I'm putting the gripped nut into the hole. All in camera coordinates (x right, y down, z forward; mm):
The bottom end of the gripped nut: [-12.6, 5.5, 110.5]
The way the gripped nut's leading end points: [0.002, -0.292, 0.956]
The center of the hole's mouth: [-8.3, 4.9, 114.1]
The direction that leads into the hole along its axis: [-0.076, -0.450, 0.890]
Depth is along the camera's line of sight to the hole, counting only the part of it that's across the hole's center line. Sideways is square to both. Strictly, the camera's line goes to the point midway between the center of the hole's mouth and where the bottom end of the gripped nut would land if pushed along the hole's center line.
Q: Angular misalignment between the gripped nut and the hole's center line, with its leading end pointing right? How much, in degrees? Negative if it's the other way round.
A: 5
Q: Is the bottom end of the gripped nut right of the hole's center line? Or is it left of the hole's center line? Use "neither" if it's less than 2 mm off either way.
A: left
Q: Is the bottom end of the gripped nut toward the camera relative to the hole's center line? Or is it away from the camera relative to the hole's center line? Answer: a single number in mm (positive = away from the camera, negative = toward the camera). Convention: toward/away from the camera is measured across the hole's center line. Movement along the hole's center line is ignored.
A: -0.9
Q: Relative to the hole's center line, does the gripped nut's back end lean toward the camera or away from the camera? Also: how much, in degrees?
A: toward, 10 degrees
